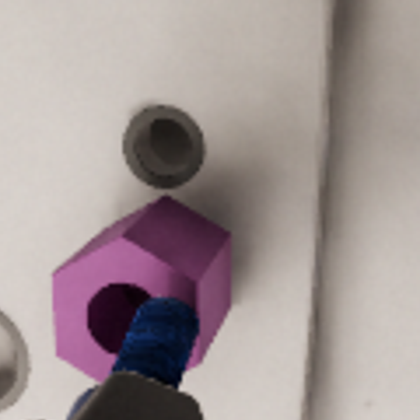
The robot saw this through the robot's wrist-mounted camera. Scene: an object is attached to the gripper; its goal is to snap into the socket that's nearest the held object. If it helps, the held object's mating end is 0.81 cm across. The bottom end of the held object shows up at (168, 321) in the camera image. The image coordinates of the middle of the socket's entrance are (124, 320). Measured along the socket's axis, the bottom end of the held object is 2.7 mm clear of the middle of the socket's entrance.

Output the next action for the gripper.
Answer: Swing the object's tail end 16° up in the image, pivoting on its leading end. Shift the object 6.5 mm left and 1.5 mm down in the image. Then guide it straight in.

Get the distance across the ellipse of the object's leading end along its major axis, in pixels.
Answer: 65

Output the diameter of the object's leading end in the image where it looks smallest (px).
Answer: 51

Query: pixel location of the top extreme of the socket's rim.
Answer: (124, 282)

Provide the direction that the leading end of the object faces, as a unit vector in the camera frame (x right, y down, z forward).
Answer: [0.29, -0.49, 0.82]

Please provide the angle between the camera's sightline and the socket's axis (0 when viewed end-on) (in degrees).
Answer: 25

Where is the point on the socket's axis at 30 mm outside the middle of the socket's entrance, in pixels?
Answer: (47, 413)

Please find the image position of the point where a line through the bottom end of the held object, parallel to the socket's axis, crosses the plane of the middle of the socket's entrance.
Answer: (173, 314)

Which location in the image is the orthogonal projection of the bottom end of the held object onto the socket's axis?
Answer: (118, 327)

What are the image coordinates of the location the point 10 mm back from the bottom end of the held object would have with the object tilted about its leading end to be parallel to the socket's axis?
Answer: (149, 348)
